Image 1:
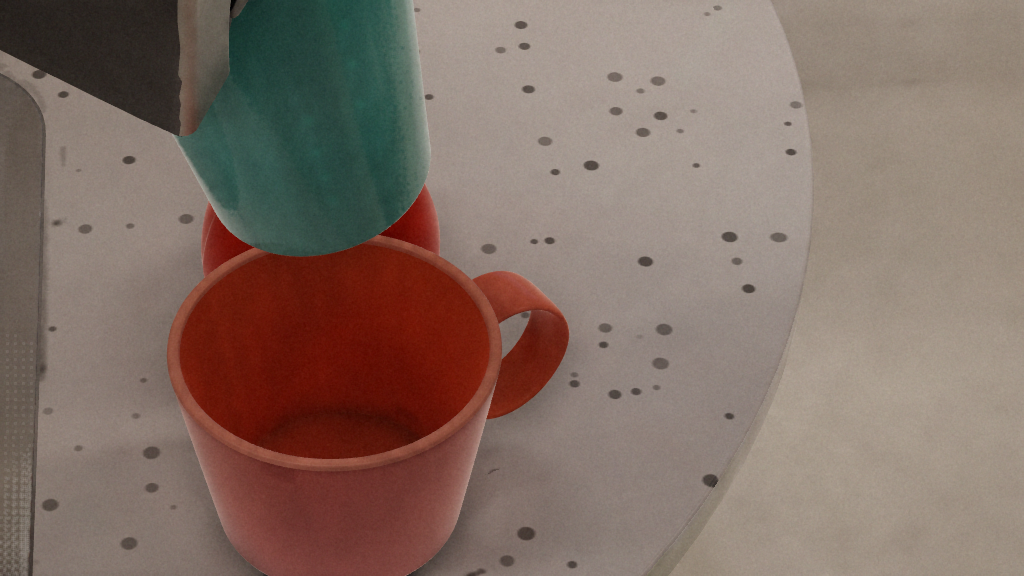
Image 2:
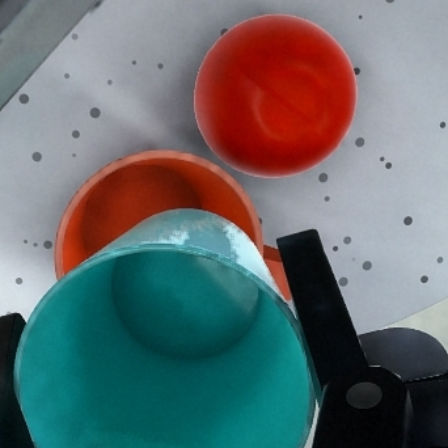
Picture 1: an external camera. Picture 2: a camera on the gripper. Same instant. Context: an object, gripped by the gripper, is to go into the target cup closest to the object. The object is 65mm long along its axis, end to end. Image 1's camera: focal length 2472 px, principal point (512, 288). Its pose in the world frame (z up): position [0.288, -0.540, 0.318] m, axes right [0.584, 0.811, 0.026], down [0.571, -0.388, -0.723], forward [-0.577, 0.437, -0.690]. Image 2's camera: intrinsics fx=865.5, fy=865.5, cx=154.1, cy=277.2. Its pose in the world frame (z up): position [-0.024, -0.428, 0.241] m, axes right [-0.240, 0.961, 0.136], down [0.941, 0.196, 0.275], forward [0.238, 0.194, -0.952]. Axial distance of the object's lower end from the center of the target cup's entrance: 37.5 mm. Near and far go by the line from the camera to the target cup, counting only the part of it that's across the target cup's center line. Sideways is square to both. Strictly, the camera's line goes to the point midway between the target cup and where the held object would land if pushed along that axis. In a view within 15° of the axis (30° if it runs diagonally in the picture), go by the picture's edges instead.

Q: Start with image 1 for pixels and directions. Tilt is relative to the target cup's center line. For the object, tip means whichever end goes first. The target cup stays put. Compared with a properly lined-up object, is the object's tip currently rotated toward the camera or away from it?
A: The tip is rotated 8° away from the camera.
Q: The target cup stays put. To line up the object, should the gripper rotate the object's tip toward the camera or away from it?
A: Rotate the tip 8° toward the camera.
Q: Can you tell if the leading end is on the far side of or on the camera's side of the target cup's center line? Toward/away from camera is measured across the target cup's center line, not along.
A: Far side
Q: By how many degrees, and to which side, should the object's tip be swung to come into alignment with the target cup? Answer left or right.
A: 10 degrees, left
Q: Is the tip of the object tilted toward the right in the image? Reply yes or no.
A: yes
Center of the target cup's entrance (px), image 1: (334, 342)
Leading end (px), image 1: (320, 171)
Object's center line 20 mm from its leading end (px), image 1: (294, 90)
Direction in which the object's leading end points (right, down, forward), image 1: [0.14, 0.60, 0.79]
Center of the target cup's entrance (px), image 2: (160, 256)
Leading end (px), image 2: (186, 285)
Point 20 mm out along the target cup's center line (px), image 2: (172, 276)
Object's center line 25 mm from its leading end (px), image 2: (180, 317)
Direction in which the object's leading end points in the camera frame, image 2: [0.09, -0.25, 0.96]
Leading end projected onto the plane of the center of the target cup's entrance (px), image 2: (163, 247)
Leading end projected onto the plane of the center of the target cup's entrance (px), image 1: (326, 333)
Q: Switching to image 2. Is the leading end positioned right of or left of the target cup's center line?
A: Right
